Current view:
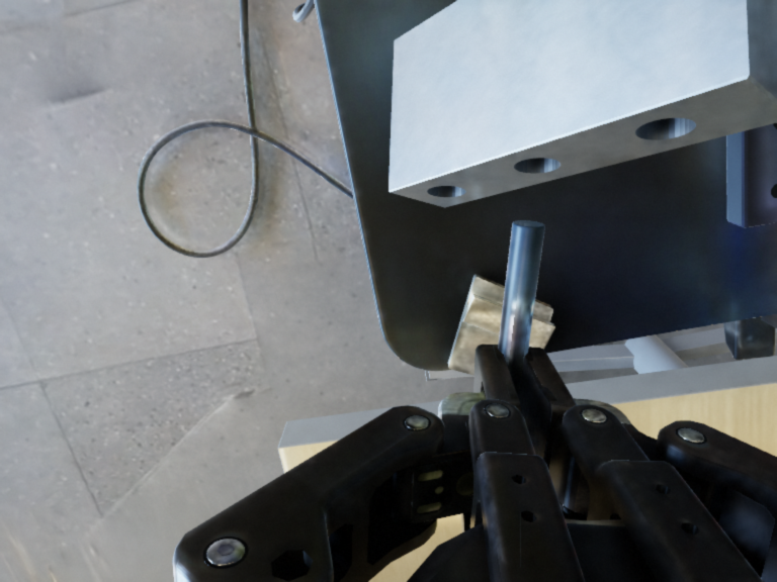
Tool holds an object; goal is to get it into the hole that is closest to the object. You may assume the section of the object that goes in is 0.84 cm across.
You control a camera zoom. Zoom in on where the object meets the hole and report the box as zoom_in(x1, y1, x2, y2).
zoom_in(400, 80, 650, 330)
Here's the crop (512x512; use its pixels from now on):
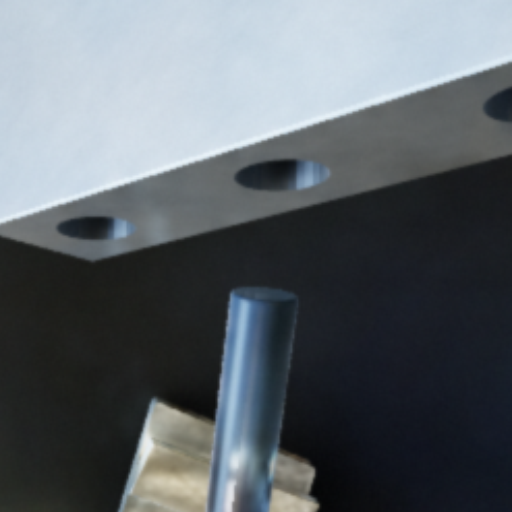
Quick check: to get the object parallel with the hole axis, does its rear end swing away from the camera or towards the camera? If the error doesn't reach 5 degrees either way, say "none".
Towards
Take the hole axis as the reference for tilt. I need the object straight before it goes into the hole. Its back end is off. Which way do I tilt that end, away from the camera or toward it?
Toward the camera.
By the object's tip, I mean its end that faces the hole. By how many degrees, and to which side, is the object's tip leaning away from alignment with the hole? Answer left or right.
7 degrees, right
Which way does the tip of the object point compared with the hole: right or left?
Right
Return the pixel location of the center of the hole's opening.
[281, 175]
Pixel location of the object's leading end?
[264, 293]
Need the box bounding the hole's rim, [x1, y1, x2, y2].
[234, 159, 330, 190]
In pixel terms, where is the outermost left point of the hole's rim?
[234, 178]
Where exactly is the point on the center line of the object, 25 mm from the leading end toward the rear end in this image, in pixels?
[241, 475]
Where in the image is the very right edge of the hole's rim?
[330, 173]
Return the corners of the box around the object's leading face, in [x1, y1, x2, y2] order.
[231, 286, 298, 301]
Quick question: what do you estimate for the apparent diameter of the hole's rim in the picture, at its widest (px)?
96 px
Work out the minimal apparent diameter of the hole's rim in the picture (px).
31 px
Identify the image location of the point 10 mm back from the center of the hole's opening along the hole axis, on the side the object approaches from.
[281, 250]
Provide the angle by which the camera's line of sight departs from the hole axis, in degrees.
71 degrees
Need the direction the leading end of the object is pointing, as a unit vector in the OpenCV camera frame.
[0.04, -0.94, -0.34]
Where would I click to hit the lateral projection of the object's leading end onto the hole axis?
[281, 296]
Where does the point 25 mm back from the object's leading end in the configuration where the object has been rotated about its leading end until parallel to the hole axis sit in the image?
[263, 489]
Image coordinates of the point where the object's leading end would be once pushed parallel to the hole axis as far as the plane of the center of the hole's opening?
[265, 172]
